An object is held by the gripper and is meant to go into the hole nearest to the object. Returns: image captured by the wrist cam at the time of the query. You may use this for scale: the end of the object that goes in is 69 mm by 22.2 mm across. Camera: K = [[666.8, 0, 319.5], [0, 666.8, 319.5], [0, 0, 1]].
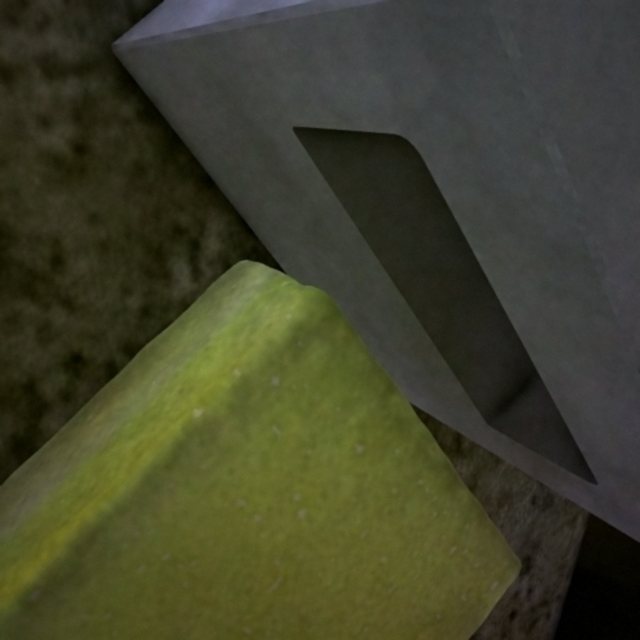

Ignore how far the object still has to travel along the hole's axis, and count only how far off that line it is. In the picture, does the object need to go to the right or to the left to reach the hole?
It needs to go to the left.
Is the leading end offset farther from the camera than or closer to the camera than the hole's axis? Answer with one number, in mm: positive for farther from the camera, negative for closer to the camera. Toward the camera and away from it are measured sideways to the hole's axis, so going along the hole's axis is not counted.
3
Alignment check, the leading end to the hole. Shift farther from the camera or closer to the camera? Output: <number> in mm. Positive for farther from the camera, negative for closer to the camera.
-3
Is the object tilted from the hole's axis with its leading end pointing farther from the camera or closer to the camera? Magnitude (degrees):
1° farther
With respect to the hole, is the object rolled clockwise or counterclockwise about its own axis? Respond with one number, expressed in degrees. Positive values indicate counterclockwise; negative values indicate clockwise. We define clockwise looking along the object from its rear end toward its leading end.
0
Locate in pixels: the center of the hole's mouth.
[460, 324]
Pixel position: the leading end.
[403, 421]
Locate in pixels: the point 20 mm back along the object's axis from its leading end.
[313, 521]
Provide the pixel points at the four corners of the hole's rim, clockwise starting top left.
[289, 125], [410, 135], [604, 491], [487, 425]
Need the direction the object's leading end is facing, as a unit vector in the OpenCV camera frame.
[0.69, -0.70, 0.20]
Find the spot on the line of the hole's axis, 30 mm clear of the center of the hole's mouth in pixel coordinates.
[328, 469]
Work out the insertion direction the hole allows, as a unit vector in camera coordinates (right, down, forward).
[0.69, -0.70, 0.19]
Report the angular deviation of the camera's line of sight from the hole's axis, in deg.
71
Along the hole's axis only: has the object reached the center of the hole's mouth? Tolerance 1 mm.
No
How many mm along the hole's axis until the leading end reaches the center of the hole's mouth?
17 mm
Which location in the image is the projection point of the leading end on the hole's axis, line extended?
[388, 403]
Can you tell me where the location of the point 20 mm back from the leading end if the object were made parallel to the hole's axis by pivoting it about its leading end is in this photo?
[313, 520]
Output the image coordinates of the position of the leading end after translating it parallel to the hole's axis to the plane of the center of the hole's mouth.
[474, 343]
